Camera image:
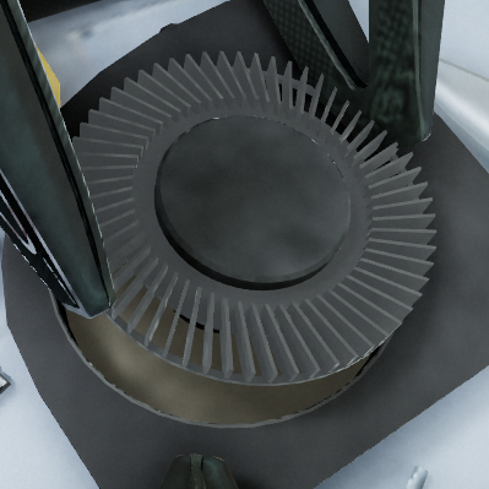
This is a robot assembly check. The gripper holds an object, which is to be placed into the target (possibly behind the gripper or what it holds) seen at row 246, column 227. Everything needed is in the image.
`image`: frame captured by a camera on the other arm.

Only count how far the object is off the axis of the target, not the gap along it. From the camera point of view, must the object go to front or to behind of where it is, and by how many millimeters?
To front, 3 mm

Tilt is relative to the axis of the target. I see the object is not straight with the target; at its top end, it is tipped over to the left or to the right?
It is tipped to the right.

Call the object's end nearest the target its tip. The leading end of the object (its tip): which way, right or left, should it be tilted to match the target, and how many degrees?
Right, 8°

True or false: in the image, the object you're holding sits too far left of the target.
False

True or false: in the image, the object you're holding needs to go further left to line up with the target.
True

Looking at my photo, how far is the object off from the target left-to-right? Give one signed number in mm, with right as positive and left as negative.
+3 mm

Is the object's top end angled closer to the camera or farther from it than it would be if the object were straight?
It's angled farther from the camera.

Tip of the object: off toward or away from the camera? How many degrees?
Toward, 5°
